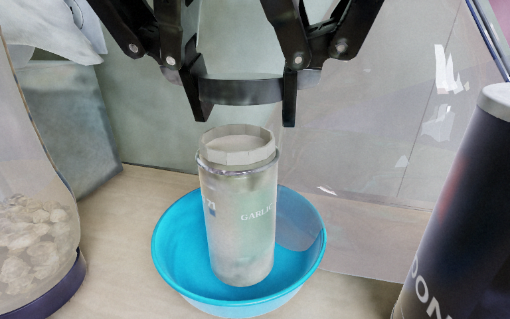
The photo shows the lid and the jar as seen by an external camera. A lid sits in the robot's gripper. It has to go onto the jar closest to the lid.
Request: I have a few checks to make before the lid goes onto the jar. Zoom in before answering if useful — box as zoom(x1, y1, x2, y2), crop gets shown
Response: zoom(190, 40, 330, 180)
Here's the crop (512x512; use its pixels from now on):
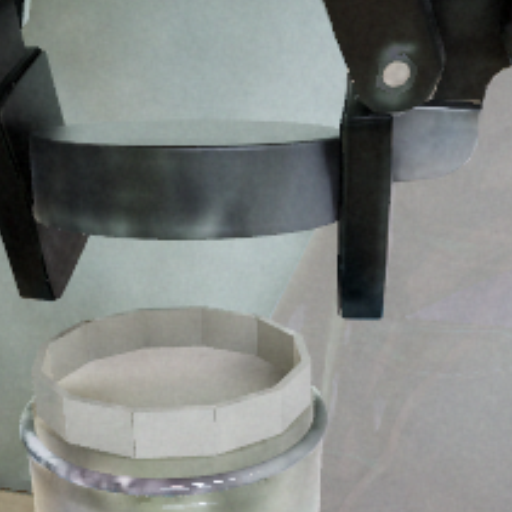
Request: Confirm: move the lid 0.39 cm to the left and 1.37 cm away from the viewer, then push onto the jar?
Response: Not yet. That move goes the wrong way. Swing the lid's tail end 4 deg toward the viewer, pivoting on its bottom. Move the lid 0.39 cm to the left and 1.37 cm toward the viewer. Then push it straight on.
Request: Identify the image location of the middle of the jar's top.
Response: (172, 352)
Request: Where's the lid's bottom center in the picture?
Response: (191, 210)
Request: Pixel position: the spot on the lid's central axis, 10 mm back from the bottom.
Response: (189, 146)
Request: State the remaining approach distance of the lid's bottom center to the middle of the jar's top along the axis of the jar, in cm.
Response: 1.89 cm
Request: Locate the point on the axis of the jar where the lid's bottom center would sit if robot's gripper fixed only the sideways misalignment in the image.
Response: (166, 233)
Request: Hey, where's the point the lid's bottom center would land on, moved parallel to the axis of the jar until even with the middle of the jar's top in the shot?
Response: (194, 321)
